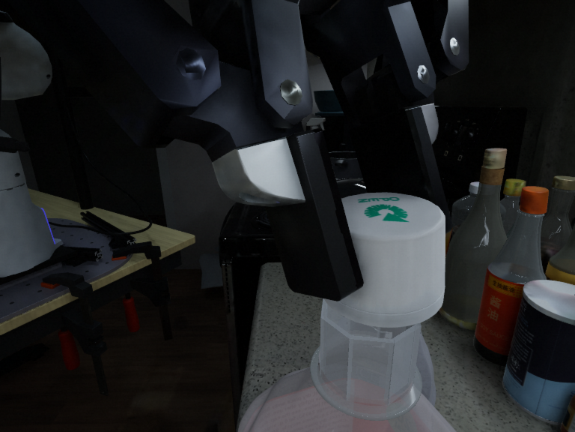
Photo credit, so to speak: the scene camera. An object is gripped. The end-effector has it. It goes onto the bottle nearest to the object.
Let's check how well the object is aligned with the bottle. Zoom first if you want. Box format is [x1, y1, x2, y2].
[240, 172, 500, 432]
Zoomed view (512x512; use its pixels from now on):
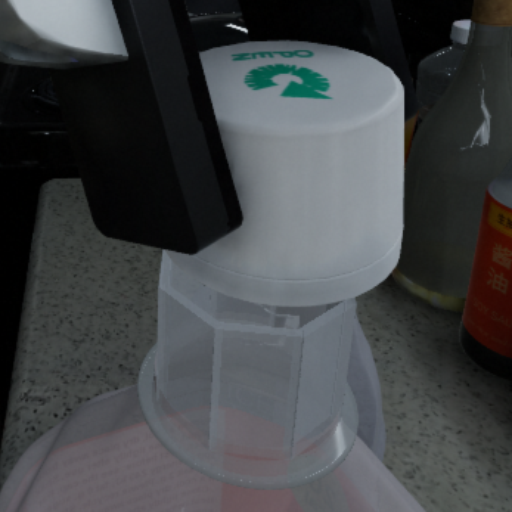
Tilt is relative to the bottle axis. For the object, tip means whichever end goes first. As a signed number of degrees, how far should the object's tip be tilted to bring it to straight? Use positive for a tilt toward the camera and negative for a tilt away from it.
+5°
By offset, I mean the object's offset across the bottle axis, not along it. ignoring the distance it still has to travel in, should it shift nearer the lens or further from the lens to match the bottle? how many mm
nearer the lens, 3.1 mm
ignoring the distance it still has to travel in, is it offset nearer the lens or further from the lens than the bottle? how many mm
further from the lens, 3.1 mm
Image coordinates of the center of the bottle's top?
(253, 271)
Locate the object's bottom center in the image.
(273, 228)
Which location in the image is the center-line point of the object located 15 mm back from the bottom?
(274, 134)
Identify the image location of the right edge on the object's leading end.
(400, 238)
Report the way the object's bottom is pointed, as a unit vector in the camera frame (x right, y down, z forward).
[0.10, 0.92, 0.39]
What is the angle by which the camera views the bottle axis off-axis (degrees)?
56 degrees
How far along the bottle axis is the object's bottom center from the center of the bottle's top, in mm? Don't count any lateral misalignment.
5.6 mm
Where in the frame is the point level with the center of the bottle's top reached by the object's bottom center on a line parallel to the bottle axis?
(271, 262)
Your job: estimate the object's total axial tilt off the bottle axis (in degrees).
6 degrees
